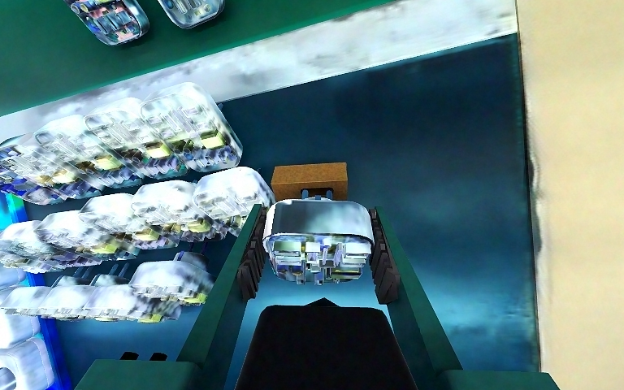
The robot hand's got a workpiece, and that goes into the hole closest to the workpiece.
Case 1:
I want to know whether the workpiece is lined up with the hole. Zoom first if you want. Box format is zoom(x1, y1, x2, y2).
zoom(230, 160, 370, 300)
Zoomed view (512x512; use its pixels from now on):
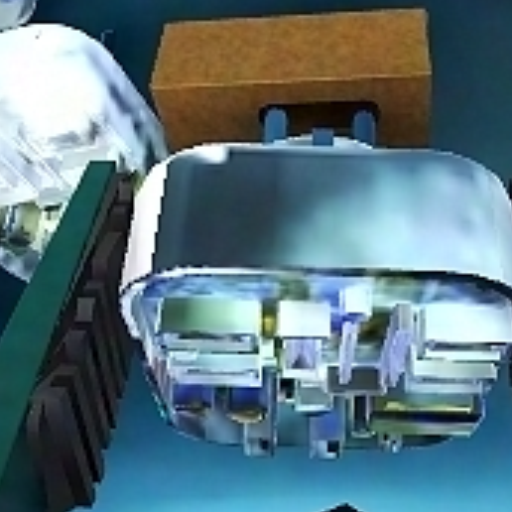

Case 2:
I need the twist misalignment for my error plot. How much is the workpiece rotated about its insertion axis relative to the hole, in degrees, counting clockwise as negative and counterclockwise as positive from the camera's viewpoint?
-7.0°

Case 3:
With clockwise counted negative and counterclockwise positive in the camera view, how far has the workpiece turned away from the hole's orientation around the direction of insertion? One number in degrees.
-7.0°

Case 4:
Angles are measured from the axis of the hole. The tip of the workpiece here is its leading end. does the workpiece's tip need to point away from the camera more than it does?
yes

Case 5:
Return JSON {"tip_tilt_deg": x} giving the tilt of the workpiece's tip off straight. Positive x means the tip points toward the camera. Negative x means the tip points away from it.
{"tip_tilt_deg": 6.7}

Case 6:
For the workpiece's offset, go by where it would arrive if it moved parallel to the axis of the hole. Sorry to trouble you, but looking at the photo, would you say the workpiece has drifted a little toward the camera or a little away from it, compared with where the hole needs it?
toward

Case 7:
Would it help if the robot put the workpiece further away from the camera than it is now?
Yes

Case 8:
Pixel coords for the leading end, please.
[320, 112]

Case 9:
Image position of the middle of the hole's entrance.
[319, 115]

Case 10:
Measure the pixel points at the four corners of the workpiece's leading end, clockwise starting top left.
[268, 104], [372, 107], [371, 120], [268, 117]

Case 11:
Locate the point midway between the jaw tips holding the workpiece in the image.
[320, 225]

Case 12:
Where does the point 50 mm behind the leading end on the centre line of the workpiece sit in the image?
[317, 331]

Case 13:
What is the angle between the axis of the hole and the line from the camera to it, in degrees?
44.7°

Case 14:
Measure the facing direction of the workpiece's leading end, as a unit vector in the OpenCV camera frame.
[0.02, -0.79, 0.61]

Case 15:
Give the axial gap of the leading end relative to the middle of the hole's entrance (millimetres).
1 mm

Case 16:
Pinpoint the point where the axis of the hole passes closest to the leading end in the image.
[318, 119]

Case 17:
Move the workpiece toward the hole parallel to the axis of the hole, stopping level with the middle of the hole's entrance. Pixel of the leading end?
[320, 108]
